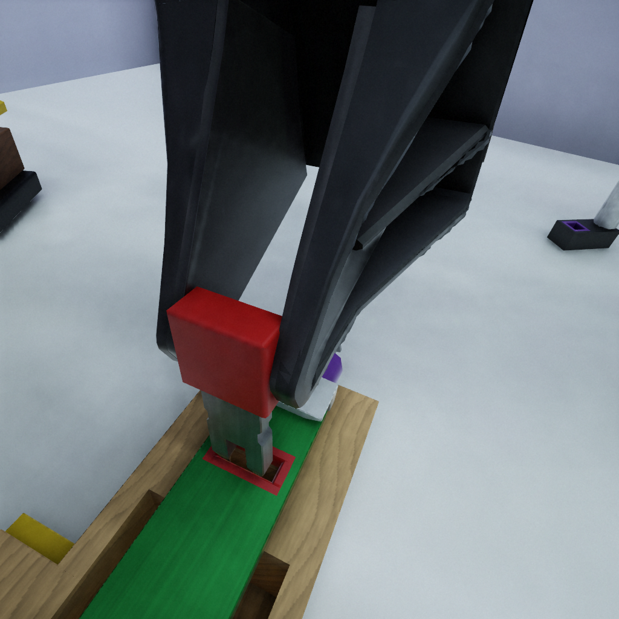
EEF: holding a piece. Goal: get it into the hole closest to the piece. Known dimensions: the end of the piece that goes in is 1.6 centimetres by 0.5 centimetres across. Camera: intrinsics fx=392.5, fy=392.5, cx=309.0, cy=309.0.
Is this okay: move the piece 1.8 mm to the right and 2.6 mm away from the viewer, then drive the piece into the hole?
Not yet. Swing the piece's back end 3° to the right and 4° toward the viewer, pivoting on its lower end. Roll it 3° anticlockwise, as seen from its back end. Then make that move, and slide it straight in.
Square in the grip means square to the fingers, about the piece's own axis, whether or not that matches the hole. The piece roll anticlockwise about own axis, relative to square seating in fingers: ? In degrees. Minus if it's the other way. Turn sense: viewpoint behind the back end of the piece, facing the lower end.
-2
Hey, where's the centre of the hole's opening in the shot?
(249, 458)
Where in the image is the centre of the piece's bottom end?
(243, 462)
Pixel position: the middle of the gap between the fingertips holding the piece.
(216, 349)
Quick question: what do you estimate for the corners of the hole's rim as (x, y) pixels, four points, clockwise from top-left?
(228, 435), (283, 461), (272, 482), (216, 454)
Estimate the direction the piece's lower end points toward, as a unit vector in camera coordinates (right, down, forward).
[-0.05, 0.78, 0.62]
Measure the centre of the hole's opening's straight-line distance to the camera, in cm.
11.9 cm
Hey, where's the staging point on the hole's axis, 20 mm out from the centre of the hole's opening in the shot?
(250, 417)
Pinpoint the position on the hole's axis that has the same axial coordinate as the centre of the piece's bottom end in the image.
(249, 453)
